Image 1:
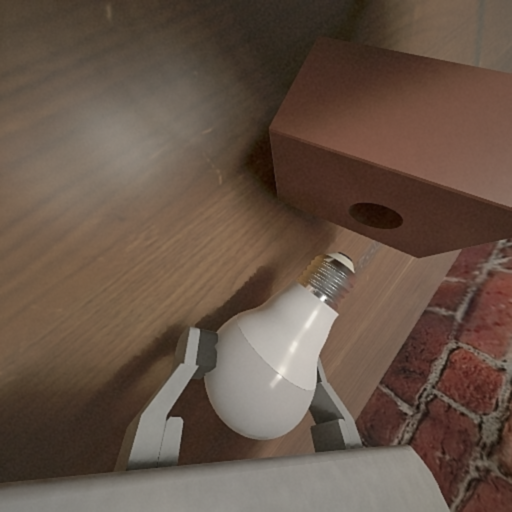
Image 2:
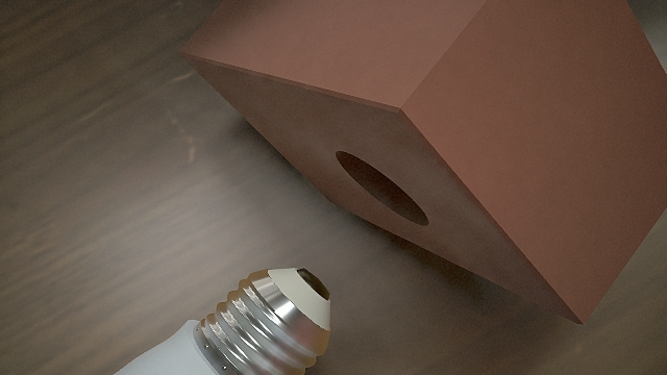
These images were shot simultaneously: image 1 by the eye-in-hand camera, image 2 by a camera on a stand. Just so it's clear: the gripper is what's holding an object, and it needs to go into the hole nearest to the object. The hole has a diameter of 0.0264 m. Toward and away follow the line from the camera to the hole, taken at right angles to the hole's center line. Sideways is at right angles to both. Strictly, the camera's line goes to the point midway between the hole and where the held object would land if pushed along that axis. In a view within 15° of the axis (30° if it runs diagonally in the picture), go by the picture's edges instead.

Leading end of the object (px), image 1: [345, 255]
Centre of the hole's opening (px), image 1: [373, 216]
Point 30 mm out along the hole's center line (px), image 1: [349, 267]
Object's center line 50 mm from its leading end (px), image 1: [289, 327]
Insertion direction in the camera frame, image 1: [0.46, -0.89, 0.06]
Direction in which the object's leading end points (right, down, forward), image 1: [0.62, -0.79, -0.01]
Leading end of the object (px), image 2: [318, 278]
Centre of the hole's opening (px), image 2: [381, 188]
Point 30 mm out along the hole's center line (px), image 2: [298, 294]
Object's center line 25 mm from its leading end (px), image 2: [242, 358]
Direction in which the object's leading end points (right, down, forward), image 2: [0.69, -0.72, -0.01]
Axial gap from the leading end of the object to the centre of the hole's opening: 24.3 mm
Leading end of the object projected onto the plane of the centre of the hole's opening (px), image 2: [383, 196]
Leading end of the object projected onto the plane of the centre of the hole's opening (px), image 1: [364, 217]

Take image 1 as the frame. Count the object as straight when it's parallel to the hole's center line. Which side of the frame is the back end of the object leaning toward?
Left

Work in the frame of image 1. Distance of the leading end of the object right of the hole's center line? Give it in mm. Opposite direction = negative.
-4.0

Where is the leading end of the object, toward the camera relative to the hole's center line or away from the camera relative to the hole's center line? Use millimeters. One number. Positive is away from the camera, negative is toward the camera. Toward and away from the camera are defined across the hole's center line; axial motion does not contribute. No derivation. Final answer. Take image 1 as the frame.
+3.5
